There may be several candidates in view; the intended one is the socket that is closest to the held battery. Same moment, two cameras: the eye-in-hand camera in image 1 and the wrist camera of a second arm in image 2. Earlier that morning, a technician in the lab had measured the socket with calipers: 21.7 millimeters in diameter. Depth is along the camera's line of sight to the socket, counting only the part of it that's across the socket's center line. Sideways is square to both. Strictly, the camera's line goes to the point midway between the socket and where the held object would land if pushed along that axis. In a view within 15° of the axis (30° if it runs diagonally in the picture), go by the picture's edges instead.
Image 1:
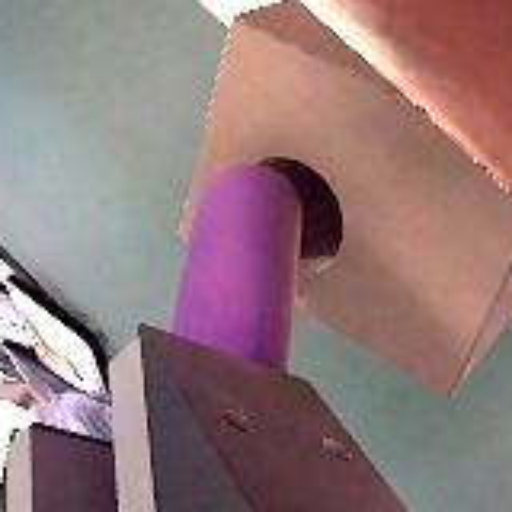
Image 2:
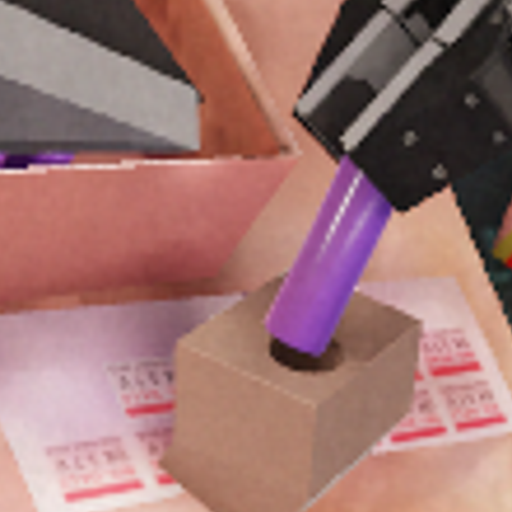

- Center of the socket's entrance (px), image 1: [287, 216]
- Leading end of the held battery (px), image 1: [250, 204]
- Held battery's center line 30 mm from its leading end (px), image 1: [231, 326]
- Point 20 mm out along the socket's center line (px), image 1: [224, 258]
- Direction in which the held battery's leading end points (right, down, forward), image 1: [0.14, -0.64, 0.76]
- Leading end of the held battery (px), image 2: [293, 340]
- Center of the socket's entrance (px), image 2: [307, 351]
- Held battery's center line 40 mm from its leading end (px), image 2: [353, 216]
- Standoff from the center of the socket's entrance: 5 mm
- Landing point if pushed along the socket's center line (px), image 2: [291, 356]
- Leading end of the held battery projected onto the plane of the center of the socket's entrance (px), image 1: [266, 194]
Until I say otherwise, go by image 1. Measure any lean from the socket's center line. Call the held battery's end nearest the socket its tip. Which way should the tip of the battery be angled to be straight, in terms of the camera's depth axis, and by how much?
Toward the camera, 11°
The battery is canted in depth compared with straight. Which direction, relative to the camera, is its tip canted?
Away from the camera
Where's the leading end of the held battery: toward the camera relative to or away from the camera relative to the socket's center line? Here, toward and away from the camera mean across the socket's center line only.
Away
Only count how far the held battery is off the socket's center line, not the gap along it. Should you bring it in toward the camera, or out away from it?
In toward the camera
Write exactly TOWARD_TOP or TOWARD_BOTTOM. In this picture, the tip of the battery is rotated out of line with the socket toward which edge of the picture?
TOWARD_TOP
